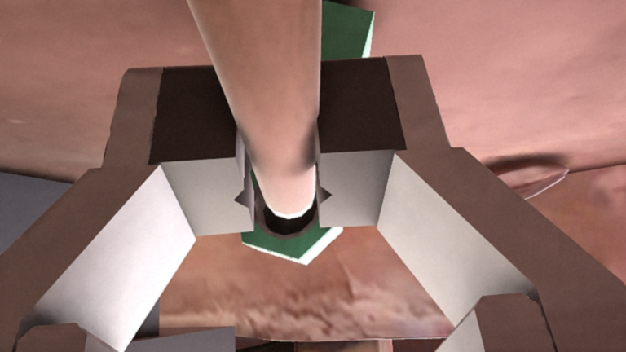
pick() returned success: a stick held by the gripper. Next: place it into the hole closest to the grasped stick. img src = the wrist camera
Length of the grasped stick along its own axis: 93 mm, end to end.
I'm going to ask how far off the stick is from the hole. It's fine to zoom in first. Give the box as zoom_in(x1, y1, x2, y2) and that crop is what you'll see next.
zoom_in(200, 100, 370, 270)
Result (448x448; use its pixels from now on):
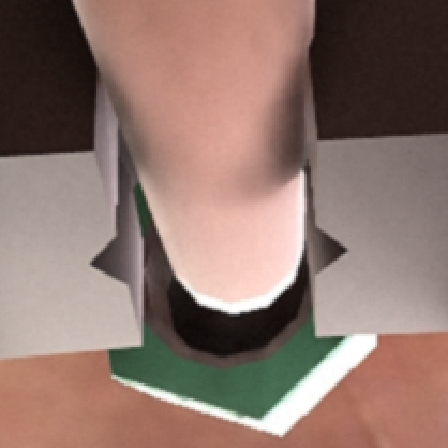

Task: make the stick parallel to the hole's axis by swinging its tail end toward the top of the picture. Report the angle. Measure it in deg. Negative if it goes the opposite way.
5

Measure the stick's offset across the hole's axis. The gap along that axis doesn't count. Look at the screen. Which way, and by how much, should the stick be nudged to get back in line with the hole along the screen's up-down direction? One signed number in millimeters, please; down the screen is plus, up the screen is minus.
-1.2 mm

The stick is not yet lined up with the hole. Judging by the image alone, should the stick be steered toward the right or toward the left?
Toward the left

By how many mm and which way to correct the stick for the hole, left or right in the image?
3.2 mm left
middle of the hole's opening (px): [226, 269]
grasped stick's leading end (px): [236, 244]
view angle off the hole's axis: 13 deg
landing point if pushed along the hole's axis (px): [257, 279]
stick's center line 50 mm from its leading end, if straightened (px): [117, 34]
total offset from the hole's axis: 3.4 mm
